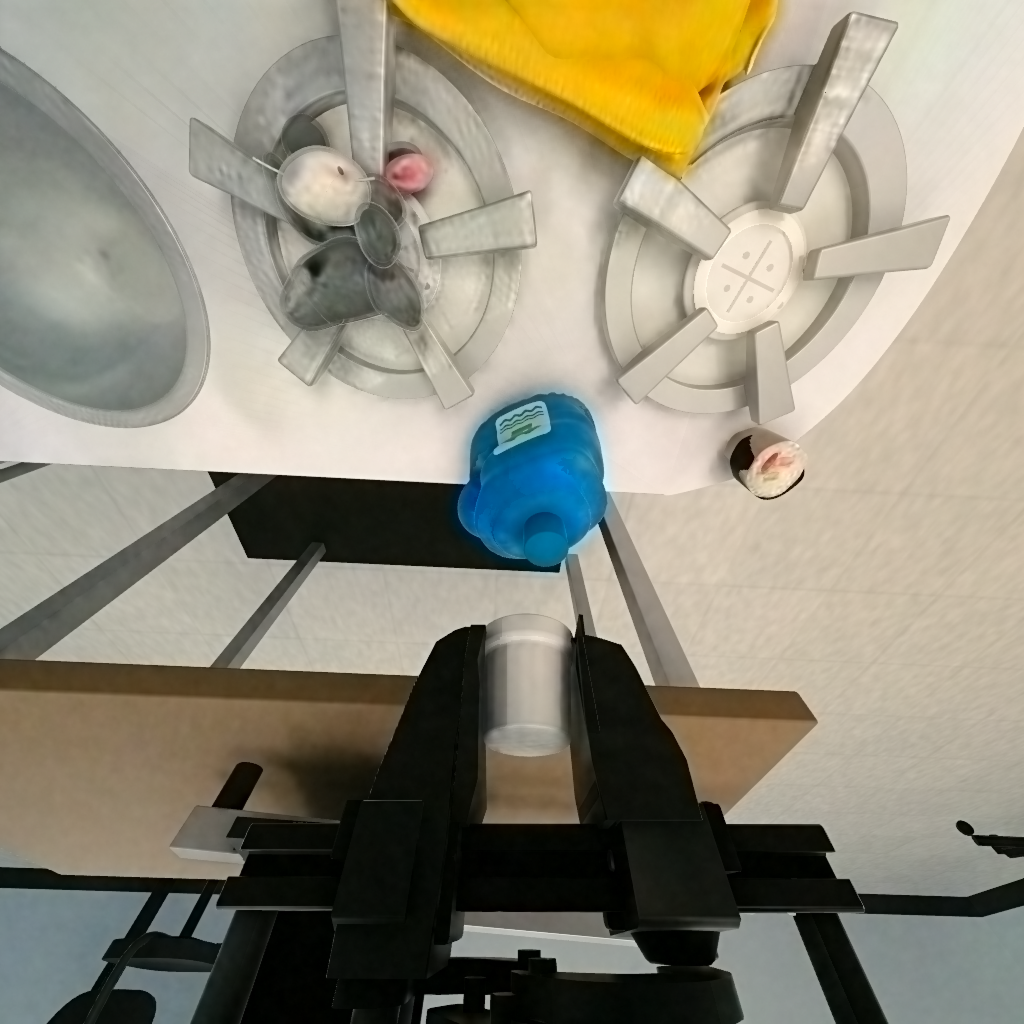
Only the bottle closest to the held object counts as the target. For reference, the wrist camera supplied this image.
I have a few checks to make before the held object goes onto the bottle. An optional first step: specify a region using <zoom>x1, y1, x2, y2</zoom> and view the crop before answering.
<zoom>340, 460, 690, 810</zoom>
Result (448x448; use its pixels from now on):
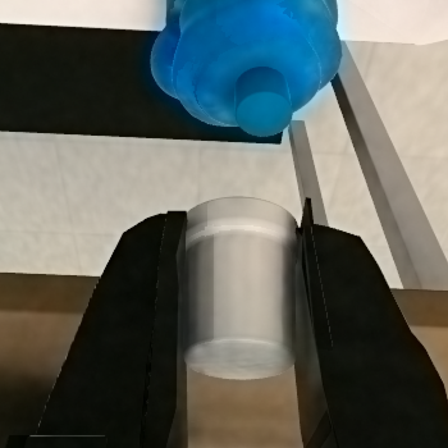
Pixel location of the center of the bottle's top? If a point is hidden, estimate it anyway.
[264, 115]
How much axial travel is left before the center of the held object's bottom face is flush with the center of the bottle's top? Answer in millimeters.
33 mm
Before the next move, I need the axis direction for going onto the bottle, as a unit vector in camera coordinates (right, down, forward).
[0.01, -0.53, 0.84]
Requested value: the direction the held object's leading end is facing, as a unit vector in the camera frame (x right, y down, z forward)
[0.02, -0.64, 0.77]
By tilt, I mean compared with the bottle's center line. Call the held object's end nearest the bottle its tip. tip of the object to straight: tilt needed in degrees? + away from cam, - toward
+7°
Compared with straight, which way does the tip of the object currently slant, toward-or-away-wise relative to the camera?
Toward the camera
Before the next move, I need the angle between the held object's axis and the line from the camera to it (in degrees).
60°
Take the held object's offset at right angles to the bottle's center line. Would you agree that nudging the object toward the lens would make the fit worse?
No
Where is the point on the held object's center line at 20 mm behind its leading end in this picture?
[239, 336]
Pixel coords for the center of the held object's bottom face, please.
[238, 229]
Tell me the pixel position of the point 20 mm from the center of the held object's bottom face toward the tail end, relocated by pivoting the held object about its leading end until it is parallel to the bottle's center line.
[240, 329]
